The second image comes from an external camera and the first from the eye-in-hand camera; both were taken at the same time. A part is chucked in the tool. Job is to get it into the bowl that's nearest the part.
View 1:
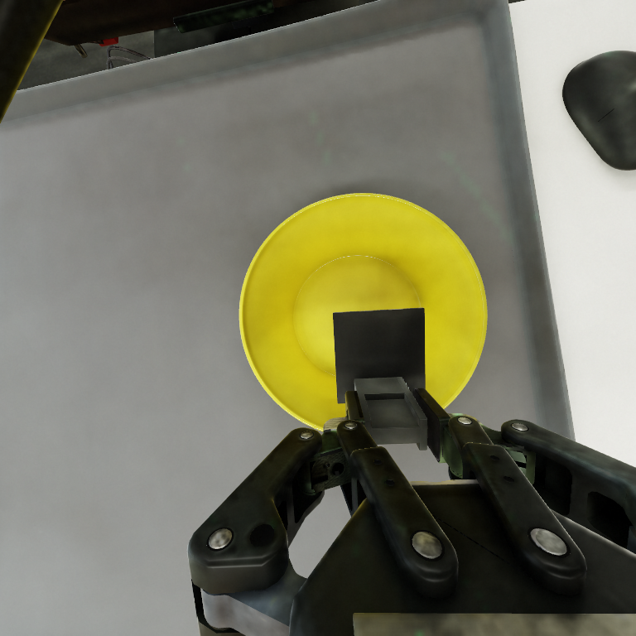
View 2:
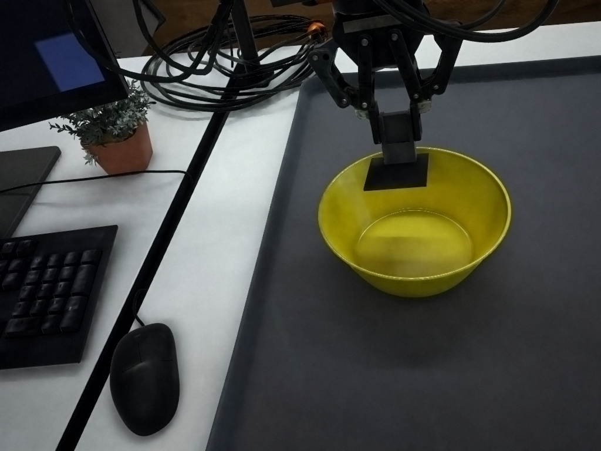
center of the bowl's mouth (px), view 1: (355, 312)
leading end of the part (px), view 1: (378, 354)
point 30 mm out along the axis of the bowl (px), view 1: (355, 309)
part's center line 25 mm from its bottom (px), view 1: (386, 369)
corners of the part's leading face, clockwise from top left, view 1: (332, 312), (423, 307), (421, 394), (337, 398)
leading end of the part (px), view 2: (397, 175)
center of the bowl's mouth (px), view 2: (410, 205)
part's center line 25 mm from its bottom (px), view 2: (394, 151)
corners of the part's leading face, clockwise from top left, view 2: (372, 165), (429, 160), (426, 186), (363, 191)
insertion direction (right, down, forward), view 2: [0.18, 0.69, 0.70]
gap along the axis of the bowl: 11.8 mm
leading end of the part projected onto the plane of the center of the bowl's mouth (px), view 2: (398, 184)
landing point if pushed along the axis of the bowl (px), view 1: (377, 353)

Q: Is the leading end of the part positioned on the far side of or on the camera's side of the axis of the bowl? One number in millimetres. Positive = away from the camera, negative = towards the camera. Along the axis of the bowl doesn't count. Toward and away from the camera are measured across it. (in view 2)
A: +30.8

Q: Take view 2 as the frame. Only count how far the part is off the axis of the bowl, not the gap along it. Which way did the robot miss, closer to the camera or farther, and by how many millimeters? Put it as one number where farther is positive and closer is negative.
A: +30.8 mm

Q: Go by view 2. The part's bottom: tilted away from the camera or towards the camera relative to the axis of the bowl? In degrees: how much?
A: 17 degrees towards

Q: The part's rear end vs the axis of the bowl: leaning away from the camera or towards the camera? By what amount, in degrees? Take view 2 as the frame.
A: 17 degrees away

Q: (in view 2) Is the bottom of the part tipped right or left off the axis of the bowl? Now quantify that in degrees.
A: 4 degrees right

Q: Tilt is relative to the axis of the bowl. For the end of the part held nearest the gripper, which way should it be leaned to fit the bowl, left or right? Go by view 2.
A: right
